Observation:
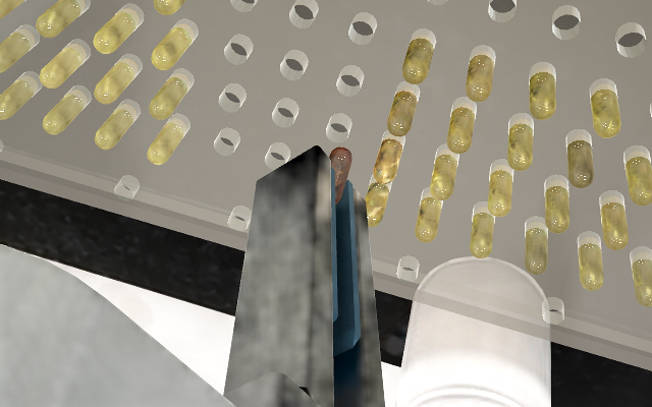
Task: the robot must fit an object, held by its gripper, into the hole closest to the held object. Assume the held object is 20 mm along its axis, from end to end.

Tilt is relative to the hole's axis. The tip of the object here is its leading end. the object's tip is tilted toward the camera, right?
yes

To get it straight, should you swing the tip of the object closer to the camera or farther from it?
farther

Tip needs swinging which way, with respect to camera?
Away from the camera.

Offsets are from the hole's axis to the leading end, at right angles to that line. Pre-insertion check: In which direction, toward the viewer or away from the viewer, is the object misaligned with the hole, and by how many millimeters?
Toward the viewer, 3.1 mm

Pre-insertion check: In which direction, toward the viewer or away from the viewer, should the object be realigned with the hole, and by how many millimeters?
Away from the viewer, 3.1 mm

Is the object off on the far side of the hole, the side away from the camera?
No

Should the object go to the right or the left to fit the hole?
It should go to the left.
